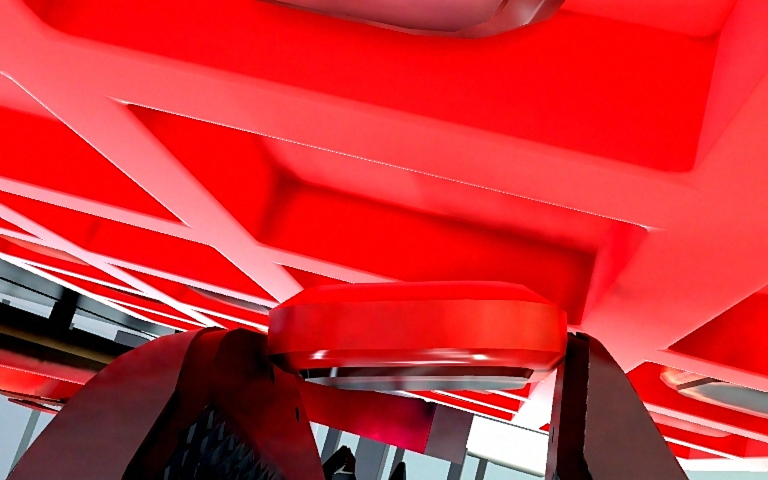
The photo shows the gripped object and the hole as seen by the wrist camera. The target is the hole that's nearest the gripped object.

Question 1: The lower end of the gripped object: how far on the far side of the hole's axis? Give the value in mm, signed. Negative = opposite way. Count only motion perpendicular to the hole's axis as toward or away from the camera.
0.4
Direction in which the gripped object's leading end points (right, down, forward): [0.00, -0.97, 0.23]
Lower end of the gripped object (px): [422, 305]
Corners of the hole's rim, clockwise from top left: [119, 103], [662, 228], [579, 328], [257, 245]
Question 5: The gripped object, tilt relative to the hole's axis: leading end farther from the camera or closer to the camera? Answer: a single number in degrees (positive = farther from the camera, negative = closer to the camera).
0
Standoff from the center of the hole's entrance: 7.1 mm
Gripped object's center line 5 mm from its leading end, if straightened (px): [411, 345]
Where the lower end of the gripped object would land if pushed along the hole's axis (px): [437, 251]
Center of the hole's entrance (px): [398, 239]
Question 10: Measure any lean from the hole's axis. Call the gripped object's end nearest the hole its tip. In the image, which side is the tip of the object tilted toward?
Left
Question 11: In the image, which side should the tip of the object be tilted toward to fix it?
Right
